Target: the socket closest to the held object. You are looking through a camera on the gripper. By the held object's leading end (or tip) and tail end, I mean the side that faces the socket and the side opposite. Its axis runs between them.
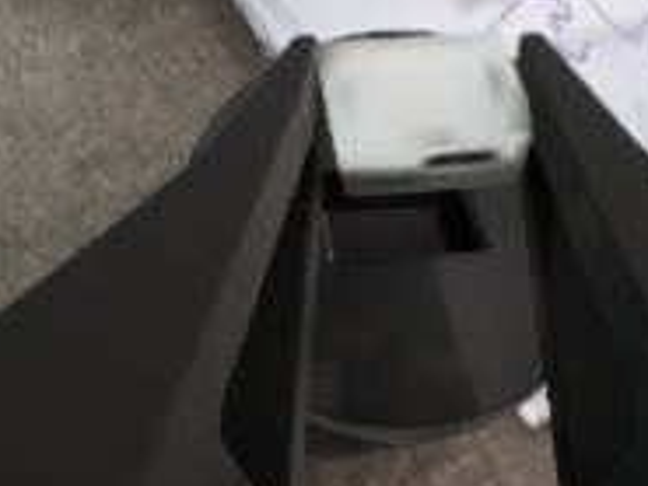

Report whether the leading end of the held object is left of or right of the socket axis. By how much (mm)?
Right, 3.9 mm
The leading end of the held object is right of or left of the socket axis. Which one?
Right
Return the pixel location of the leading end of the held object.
[422, 142]
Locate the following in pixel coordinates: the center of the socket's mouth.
[399, 211]
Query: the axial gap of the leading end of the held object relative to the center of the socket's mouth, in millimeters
28.8 mm
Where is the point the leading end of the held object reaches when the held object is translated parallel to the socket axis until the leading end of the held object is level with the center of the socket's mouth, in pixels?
[422, 210]
